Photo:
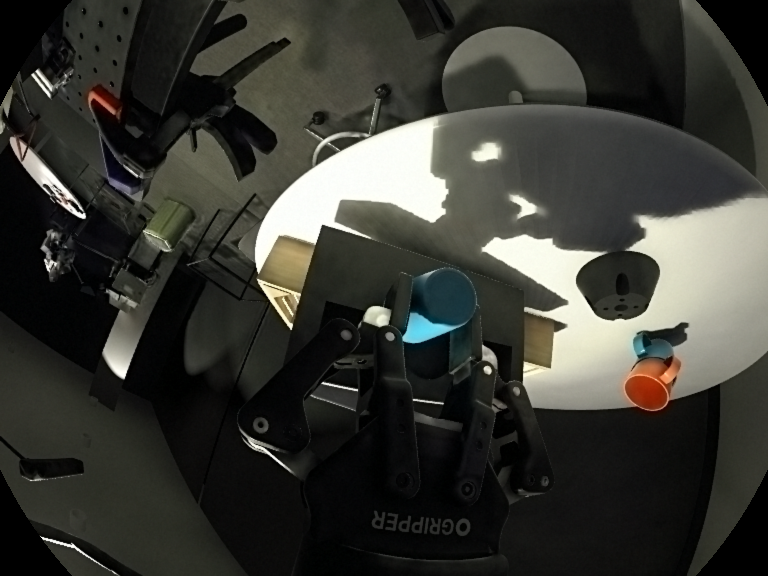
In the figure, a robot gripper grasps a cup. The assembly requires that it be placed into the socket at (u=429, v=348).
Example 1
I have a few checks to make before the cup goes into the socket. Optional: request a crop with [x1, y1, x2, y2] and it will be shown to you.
[300, 230, 500, 430]
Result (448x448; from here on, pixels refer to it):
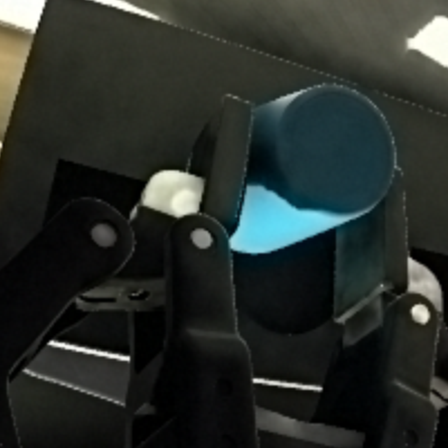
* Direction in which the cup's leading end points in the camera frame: [-0.26, 0.21, 0.94]
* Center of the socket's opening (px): (290, 265)
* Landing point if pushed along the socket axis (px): (244, 188)
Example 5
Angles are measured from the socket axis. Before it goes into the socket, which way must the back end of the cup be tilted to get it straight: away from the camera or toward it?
The back end must be tilted 6° away from the camera.
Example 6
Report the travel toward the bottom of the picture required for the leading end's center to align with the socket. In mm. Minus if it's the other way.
26.8
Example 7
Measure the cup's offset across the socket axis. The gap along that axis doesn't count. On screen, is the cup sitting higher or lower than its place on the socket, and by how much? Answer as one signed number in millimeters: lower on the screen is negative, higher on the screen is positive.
+26.8 mm
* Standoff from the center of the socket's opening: 6.3 mm
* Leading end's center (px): (252, 183)
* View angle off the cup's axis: 22 degrees
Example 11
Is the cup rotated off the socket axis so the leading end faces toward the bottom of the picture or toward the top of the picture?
Up
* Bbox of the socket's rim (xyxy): [225, 198, 348, 334]
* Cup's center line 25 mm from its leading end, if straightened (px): (291, 158)
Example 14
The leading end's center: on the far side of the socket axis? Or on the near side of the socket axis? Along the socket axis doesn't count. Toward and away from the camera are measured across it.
Near side
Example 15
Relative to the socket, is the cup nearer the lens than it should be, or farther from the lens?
Nearer
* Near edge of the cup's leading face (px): (190, 209)
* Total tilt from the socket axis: 8 degrees
